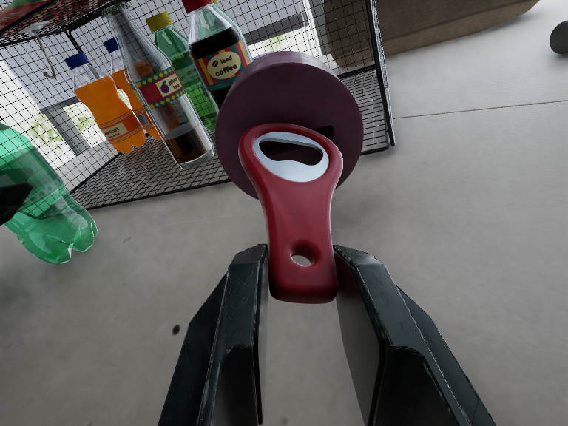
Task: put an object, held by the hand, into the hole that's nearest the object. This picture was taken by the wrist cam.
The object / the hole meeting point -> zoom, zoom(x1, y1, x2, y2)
zoom(120, 10, 420, 310)
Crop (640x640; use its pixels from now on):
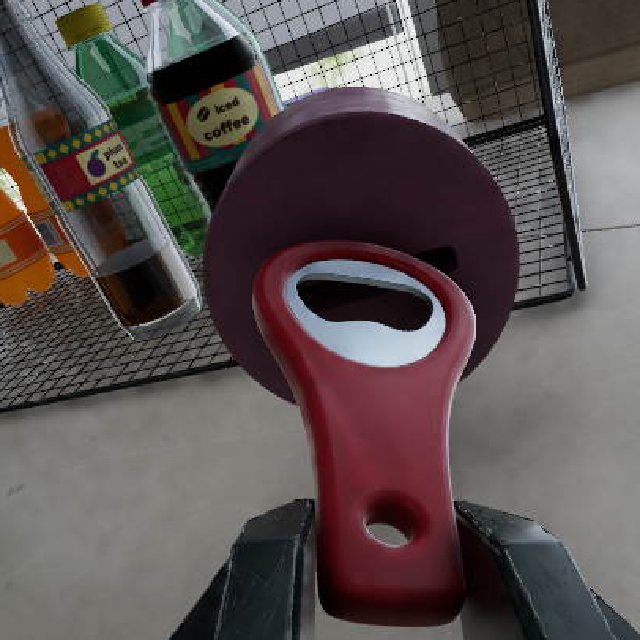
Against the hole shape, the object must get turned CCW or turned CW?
CCW
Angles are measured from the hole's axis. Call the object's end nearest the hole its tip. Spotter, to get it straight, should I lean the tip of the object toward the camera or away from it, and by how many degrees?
Away from the camera, 11°
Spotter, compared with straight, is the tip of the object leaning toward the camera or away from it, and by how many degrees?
Toward the camera, 11°
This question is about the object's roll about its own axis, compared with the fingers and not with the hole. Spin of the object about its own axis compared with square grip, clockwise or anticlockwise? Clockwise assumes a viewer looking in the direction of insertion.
clockwise
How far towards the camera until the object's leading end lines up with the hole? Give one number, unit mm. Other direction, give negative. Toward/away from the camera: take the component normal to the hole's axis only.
-10.1
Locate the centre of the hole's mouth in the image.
[361, 285]
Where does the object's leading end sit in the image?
[360, 249]
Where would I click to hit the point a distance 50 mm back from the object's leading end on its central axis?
[373, 386]
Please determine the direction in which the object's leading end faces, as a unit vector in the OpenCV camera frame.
[-0.04, -0.69, 0.72]
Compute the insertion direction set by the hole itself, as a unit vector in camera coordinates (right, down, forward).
[-0.03, -0.55, 0.83]
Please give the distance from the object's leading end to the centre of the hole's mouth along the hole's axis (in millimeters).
3.2 mm
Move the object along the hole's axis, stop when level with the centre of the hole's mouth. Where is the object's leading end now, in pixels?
[359, 244]
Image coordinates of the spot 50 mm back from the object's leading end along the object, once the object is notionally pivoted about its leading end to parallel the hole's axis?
[371, 342]
